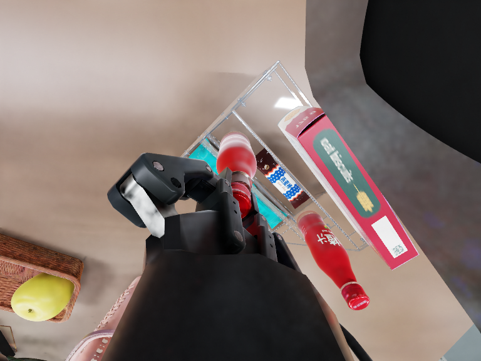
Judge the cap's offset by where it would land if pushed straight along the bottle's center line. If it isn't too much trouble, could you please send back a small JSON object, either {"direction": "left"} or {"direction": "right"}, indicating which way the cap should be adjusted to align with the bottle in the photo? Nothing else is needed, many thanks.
{"direction": "right"}
